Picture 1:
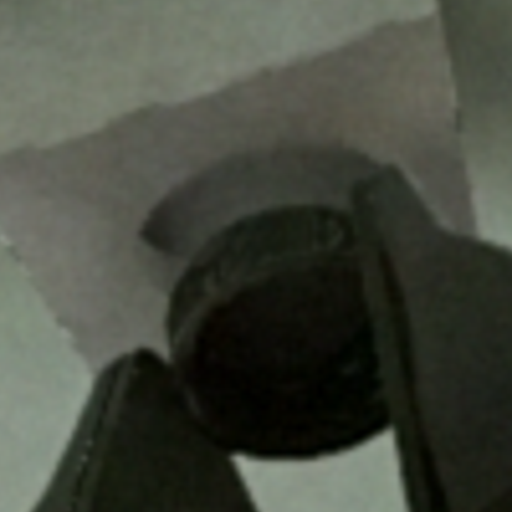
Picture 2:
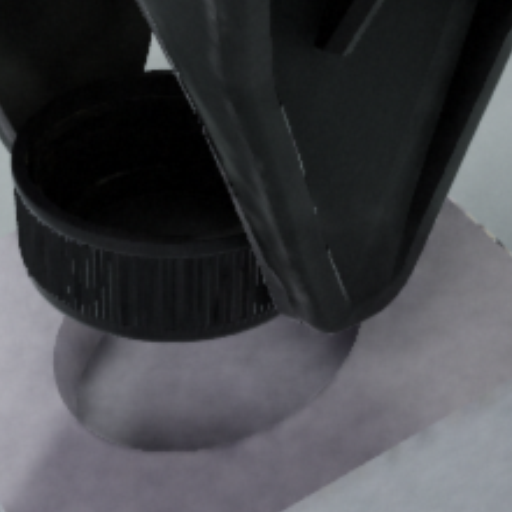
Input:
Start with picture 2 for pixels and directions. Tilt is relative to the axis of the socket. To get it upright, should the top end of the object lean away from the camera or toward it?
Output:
toward
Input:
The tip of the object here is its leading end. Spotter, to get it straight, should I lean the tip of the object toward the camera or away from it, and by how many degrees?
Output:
Away from the camera, 4°
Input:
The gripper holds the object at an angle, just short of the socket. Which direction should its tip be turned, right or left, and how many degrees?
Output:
Right, 18 degrees
